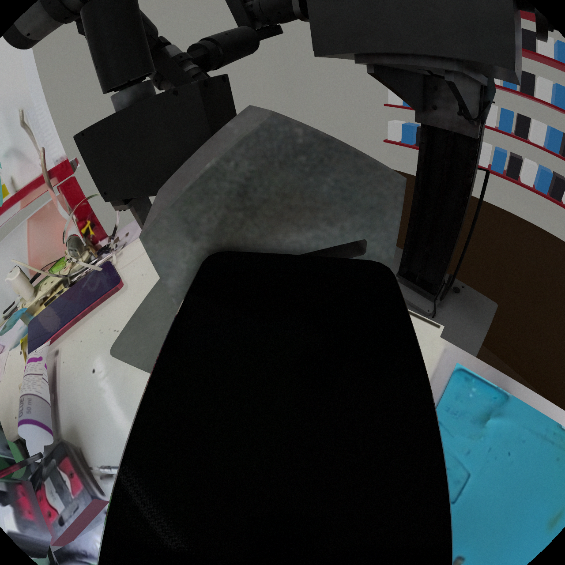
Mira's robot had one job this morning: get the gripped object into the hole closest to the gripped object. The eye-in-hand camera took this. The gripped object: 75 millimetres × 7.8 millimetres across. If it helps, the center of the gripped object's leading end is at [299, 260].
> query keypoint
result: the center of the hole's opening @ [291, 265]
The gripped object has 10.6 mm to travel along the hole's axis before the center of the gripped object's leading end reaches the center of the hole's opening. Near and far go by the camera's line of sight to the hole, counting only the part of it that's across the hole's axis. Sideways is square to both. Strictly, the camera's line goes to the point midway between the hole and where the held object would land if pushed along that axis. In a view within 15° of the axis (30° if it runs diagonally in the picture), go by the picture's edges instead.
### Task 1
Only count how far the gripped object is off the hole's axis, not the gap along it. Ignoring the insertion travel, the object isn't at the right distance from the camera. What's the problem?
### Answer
It's too close to the camera.

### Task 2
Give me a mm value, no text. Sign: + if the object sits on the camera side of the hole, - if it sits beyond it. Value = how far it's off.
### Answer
9.9

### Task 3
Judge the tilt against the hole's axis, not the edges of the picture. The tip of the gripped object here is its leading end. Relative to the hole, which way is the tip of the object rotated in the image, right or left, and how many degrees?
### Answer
Right, 17.0 degrees

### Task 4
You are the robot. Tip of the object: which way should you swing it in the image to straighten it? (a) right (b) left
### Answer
b

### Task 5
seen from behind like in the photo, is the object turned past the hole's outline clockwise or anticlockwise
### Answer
clockwise

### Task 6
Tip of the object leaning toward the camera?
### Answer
No
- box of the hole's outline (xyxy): [207, 240, 366, 292]
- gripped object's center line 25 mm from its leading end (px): [296, 306]
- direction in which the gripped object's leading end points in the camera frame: [0.08, -0.65, 0.75]
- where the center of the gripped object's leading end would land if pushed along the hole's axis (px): [291, 246]
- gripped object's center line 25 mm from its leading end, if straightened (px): [321, 305]
